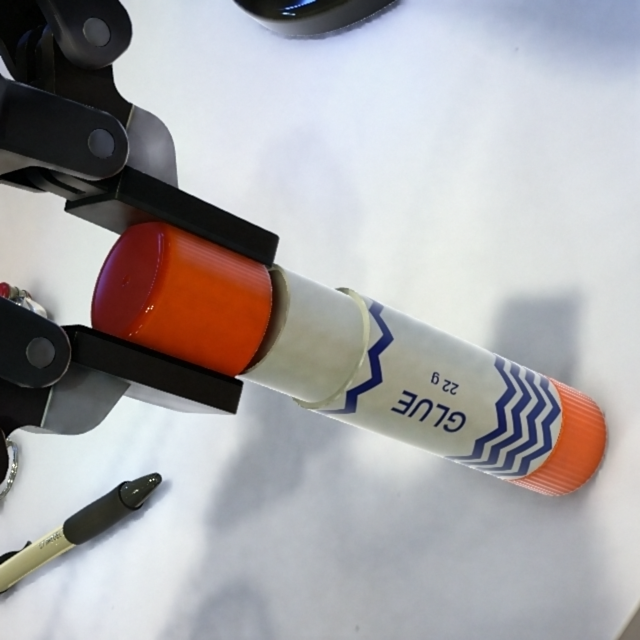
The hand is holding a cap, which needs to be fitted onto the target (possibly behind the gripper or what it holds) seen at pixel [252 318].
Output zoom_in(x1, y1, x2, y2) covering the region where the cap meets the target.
zoom_in(110, 160, 400, 450)
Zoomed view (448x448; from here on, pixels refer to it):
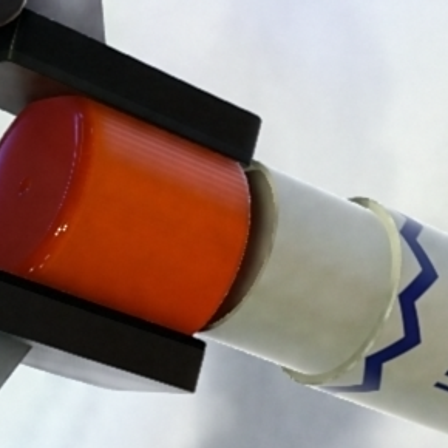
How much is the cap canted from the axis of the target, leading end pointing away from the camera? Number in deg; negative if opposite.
0
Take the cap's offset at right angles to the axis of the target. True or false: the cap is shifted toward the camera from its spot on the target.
False
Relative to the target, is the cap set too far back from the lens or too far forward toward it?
Too far back from the lens, 4 mm.
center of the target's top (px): (219, 244)
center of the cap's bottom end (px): (185, 250)
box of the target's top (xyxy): [164, 158, 278, 332]
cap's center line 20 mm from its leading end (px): (55, 198)
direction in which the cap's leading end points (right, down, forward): [0.75, 0.32, 0.58]
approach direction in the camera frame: [0.75, 0.31, 0.58]
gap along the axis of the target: 2 mm
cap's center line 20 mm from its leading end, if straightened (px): (55, 198)
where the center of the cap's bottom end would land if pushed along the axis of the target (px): (198, 255)
